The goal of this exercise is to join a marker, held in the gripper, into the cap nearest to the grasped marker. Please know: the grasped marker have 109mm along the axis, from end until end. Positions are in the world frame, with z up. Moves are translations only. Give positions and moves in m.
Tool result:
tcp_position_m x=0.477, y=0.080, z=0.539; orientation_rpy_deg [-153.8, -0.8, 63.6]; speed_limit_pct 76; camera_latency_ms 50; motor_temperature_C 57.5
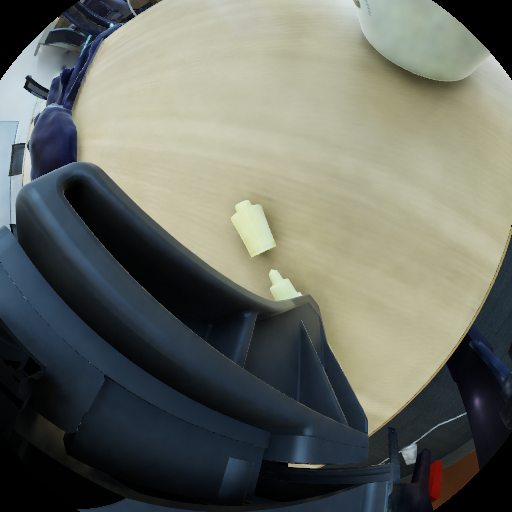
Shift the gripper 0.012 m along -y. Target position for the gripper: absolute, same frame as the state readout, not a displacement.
x=0.477, y=0.068, z=0.539
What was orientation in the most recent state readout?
[-153.8, -0.8, 63.6]
